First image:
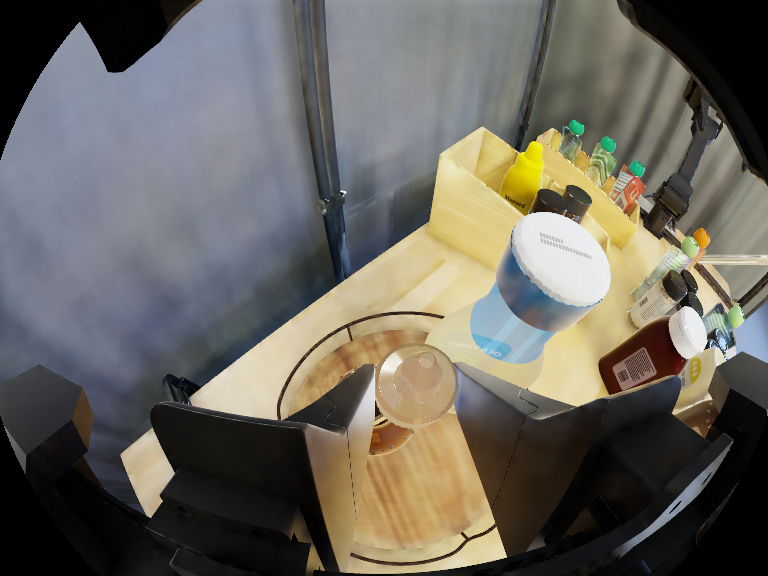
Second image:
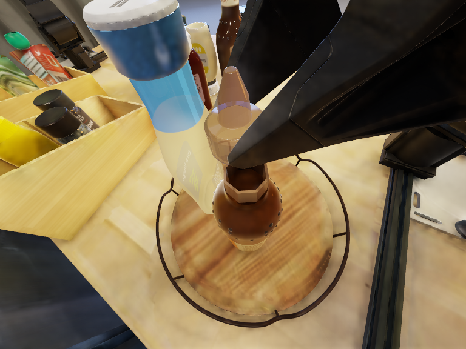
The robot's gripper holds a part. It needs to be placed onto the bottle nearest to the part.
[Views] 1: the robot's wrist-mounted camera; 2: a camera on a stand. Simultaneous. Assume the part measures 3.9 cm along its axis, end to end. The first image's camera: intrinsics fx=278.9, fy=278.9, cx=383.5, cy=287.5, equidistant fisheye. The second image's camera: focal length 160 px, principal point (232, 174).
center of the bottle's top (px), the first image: (369, 392)
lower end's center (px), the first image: (412, 391)
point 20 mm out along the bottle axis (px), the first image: (366, 379)
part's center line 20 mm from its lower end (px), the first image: (418, 378)
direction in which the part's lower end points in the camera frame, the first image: [-0.01, 0.56, 0.83]
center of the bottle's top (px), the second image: (245, 172)
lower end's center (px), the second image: (237, 143)
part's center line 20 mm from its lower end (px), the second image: (234, 113)
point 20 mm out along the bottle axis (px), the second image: (244, 147)
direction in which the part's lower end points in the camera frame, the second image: [0.08, 0.51, 0.85]
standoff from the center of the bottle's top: 4 mm
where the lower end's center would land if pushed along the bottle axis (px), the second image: (237, 148)
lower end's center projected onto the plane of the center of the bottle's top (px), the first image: (411, 393)
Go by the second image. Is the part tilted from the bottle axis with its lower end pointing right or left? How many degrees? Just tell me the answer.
0°
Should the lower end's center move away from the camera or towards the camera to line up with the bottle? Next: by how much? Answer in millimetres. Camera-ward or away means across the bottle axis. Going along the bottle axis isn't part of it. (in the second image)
17 mm towards
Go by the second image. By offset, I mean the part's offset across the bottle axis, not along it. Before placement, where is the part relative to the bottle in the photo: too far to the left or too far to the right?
It's too far to the left.
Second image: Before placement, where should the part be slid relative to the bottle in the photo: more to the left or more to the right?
It should be slid more to the right.
